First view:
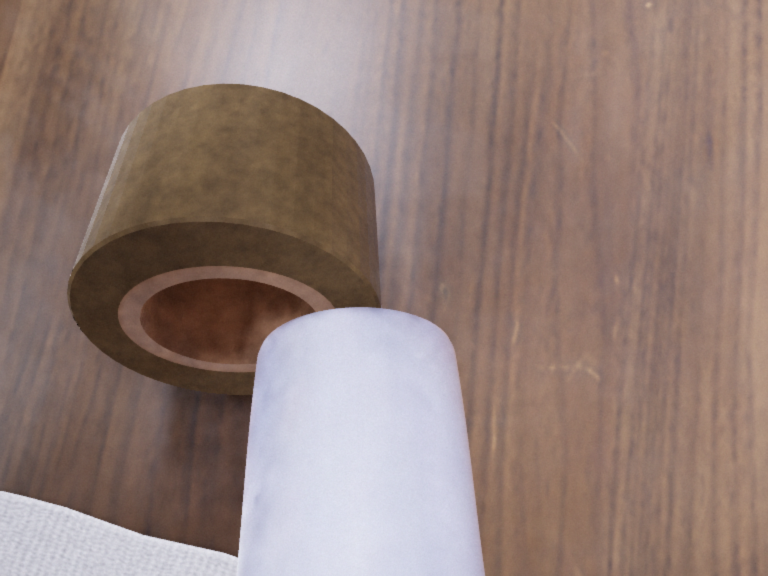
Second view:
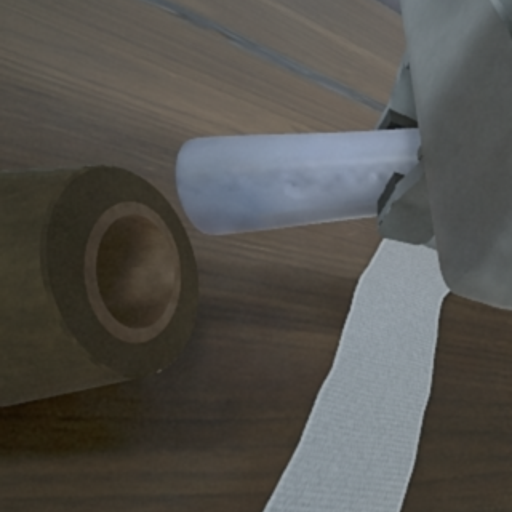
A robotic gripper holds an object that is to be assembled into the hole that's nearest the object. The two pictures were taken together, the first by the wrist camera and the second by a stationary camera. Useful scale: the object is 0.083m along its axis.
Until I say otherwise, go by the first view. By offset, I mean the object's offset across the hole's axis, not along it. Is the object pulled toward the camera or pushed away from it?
pulled
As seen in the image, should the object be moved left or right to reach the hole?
Left
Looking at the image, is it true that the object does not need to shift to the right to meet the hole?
Yes
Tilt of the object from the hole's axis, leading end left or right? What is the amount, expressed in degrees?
0°
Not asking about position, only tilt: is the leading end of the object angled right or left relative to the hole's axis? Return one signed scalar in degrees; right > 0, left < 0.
0
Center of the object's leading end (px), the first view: (357, 353)
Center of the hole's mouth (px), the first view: (232, 325)
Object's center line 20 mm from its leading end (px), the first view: (359, 460)
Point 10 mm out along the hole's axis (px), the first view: (226, 368)
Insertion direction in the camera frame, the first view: [-0.05, -0.79, 0.61]
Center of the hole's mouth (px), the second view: (139, 270)
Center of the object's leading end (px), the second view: (203, 187)
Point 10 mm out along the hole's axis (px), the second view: (185, 264)
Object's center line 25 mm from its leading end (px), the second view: (295, 179)
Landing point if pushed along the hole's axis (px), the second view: (148, 191)
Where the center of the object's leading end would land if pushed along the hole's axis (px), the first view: (355, 295)
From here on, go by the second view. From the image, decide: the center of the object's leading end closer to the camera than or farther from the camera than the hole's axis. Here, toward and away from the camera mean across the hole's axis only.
Farther
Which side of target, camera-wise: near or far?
Far.
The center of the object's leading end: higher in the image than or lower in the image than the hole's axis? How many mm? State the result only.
23.6 mm higher
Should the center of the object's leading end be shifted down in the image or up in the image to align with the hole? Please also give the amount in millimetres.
23.6 mm down
